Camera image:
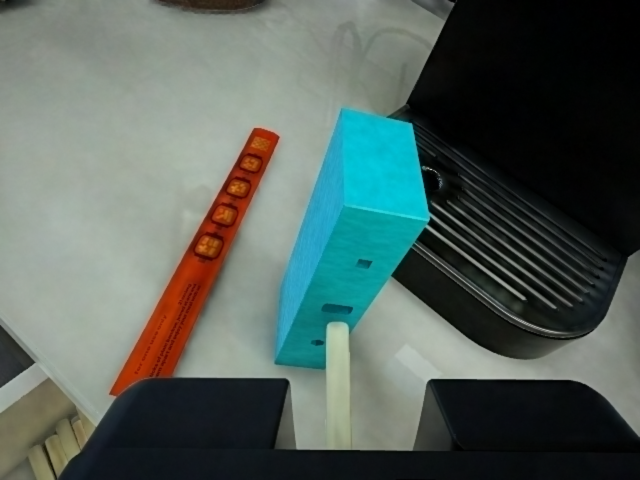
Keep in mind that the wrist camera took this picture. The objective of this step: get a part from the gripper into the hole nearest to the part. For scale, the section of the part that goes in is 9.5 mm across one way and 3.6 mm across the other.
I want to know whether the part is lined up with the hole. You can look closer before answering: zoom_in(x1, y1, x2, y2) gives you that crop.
zoom_in(280, 270, 400, 390)
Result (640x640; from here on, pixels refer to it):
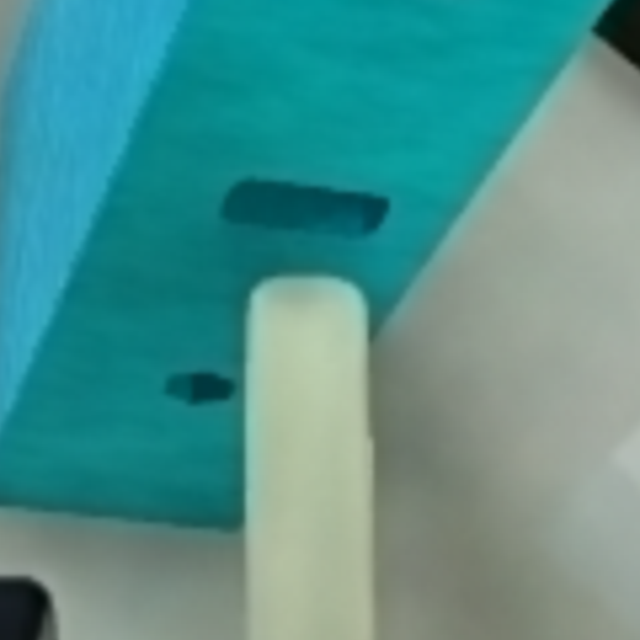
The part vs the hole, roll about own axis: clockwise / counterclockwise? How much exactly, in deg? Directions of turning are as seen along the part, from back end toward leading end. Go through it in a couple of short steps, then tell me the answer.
Across its leading end, its midline runs from (250, 280) to (362, 282)
Matched to the hole, that would run from (252, 274) to (360, 288)
So it's rolled about 14° counterclockwise
Final answer: 14° counterclockwise
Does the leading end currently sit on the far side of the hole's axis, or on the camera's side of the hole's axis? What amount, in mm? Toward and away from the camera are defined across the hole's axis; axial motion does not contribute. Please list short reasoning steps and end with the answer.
Leading end at (306, 281), hole at (304, 209)
Gap along the axis ≈ 6.7 mm
Pushed straight in, it lands at (305, 206)
Its miss has a component of 2.1 px towards the camera
Scale that way ≈ 5.99 px/mm
Offset = 2.1 / 5.99 = 0.4 mm
Final answer: 0.4 mm to the camera's side
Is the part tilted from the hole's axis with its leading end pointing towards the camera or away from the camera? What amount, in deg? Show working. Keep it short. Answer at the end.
Leading end at (306, 281)
20 mm back along its center line: (309, 528)
If it were straight, that would be at (309, 526)
The difference has a component of 2.5 px away from the camera
At about 5.08 px/mm, that's 2.5 / 5.08 = 0.5 mm
Its back end leans asin(0.5 / 20) = 1° that way, so its leading end points towards the camera
Final answer: 1° towards
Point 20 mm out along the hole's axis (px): (307, 442)
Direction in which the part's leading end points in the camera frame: [0.01, -0.80, 0.59]
